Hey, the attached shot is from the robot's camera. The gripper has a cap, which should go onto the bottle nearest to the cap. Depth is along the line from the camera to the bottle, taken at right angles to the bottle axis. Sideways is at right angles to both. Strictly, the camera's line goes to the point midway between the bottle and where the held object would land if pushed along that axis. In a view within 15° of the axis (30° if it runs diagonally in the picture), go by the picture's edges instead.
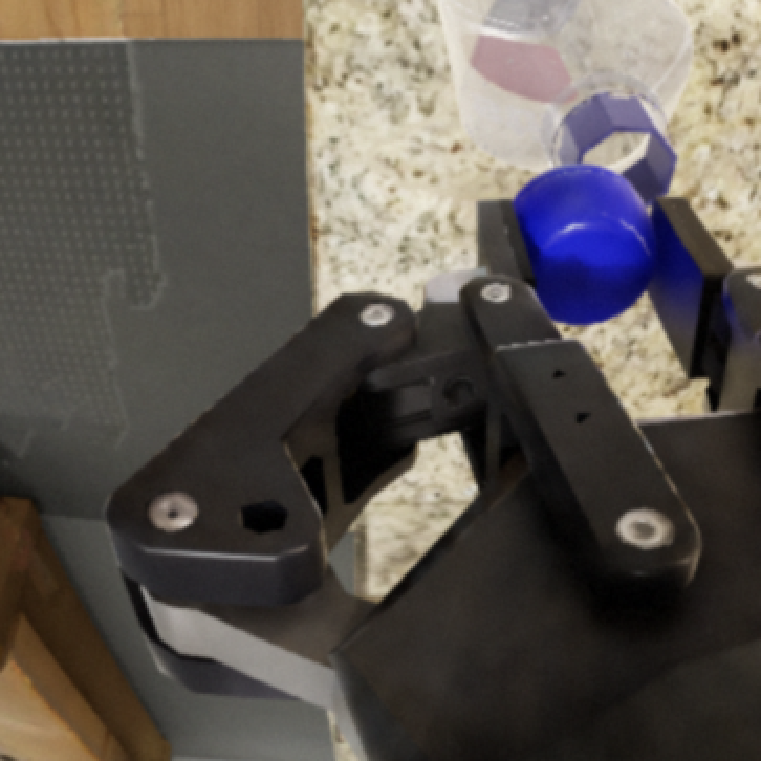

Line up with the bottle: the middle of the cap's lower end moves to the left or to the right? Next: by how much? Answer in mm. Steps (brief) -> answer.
Leading end at [573, 222], bottle at [625, 173]
Gap along the axis ≈ 14.2 mm
Pushed straight on, it lands at [561, 187]
Its miss has a component of 64.7 px to the left
Scale that way ≈ 4.24 px/mm
Offset = 64.7 / 4.24 = 15.3 mm
Answer: Right, 15.3 mm
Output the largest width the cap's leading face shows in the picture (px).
140 px
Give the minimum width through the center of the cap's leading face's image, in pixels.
116 px
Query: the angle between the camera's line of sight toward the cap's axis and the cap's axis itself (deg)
34°
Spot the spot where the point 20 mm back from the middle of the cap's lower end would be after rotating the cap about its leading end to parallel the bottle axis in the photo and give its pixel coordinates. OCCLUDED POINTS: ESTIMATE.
[592, 279]
